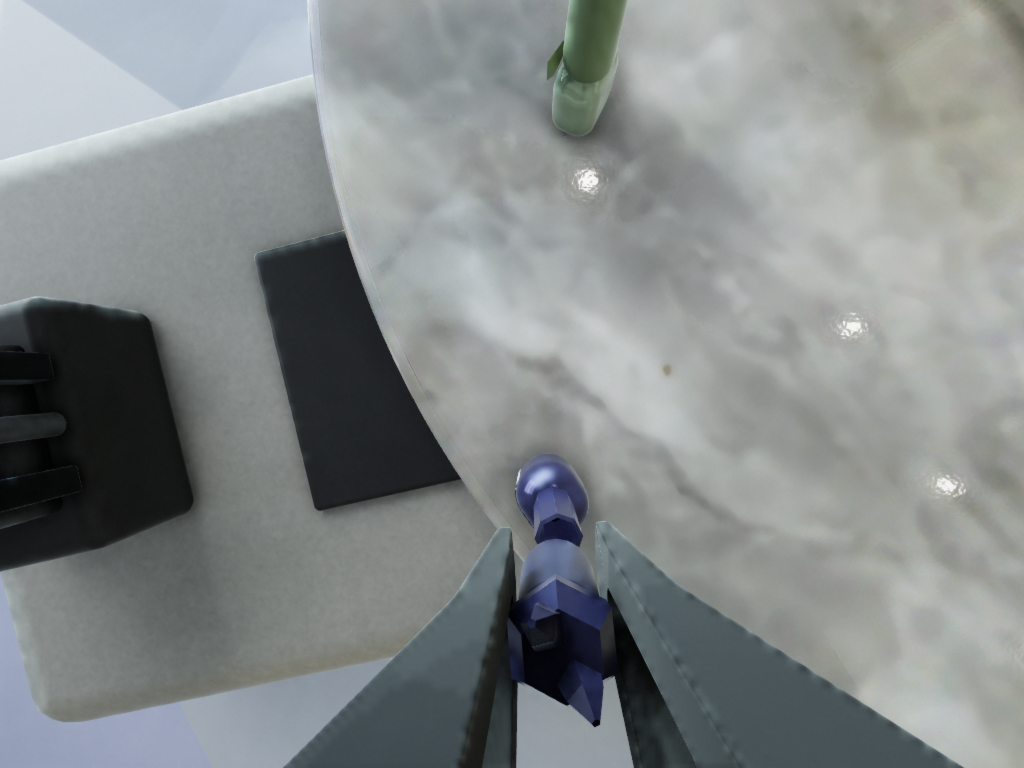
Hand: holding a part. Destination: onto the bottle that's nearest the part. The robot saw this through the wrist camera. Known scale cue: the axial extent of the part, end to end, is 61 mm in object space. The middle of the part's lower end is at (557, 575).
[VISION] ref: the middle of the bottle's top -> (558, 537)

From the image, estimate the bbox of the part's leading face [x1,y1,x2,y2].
[521, 538, 592, 612]
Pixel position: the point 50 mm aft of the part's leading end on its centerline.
(561, 645)
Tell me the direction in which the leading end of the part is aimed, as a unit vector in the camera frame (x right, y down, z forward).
[0.08, 0.14, 0.99]
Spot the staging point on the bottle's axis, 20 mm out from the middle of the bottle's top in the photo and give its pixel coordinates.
(562, 561)
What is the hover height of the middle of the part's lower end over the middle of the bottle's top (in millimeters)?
21 mm
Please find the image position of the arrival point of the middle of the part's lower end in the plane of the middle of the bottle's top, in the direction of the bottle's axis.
(554, 548)
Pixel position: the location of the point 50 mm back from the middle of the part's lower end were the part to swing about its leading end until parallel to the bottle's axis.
(569, 690)
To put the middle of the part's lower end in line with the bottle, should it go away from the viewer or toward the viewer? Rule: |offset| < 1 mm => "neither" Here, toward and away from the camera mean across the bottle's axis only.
Toward
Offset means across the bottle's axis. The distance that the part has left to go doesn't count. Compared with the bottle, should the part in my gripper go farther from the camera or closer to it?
It should go closer to the camera.
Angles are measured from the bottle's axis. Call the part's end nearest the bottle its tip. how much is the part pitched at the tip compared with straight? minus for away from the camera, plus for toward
-9°
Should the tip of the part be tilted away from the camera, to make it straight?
No
